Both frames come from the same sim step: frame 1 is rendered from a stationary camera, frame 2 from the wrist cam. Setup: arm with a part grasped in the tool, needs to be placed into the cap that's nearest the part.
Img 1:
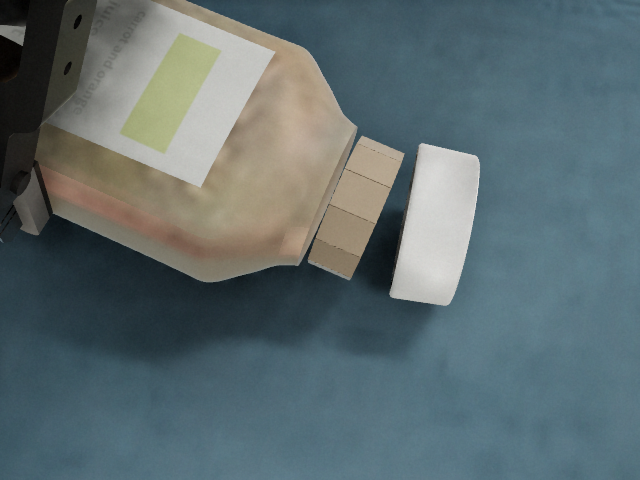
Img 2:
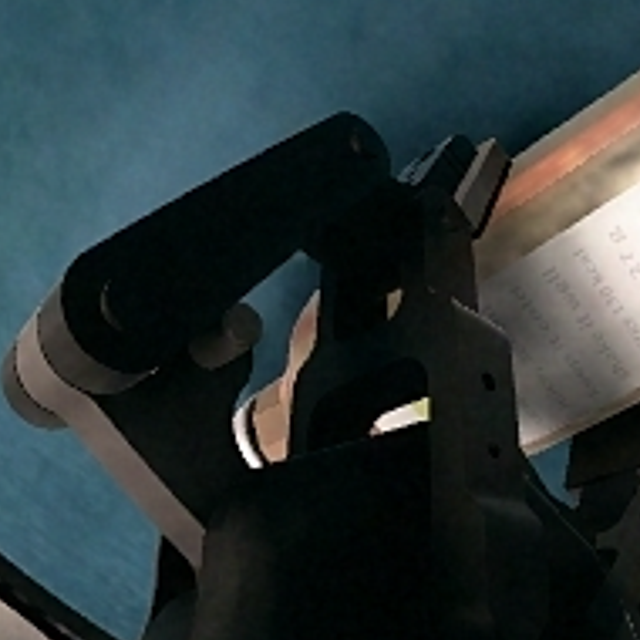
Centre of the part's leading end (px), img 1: (376, 217)
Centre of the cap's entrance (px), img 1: (403, 220)
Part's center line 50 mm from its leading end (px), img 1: (200, 142)
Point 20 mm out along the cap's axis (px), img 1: (330, 206)
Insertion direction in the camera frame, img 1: [0.98, 0.19, -0.09]
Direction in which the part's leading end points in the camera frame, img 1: [0.92, 0.40, -0.04]
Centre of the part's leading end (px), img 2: (299, 434)
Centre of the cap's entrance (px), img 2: (298, 443)
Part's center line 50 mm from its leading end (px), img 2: (431, 365)
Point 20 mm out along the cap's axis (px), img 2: (337, 407)
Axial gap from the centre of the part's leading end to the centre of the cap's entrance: 0.7 cm
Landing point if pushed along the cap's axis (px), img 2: (285, 447)
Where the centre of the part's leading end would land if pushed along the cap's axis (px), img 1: (403, 223)

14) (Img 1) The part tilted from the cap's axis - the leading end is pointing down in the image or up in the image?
Down

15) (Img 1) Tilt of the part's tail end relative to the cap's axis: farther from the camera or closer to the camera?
Closer

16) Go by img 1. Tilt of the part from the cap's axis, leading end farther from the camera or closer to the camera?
Farther

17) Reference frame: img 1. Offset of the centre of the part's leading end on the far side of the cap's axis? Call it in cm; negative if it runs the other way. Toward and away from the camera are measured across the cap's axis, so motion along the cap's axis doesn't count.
-0.6

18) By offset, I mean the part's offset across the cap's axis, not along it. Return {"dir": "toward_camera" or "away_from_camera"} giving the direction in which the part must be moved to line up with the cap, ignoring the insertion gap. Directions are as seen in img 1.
{"dir": "away_from_camera"}
